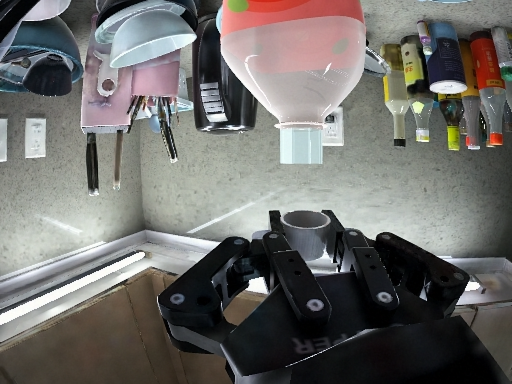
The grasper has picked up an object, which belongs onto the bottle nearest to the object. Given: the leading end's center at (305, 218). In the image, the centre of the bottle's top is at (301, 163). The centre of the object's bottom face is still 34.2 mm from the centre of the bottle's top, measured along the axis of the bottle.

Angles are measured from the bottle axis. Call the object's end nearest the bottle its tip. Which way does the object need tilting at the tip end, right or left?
Left
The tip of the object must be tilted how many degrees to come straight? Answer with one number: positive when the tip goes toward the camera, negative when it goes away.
-9°
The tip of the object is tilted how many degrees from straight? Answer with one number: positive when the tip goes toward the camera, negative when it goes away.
+9°
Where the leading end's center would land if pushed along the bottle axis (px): (306, 163)
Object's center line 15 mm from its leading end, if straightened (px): (304, 240)
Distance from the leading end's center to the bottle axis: 3 mm
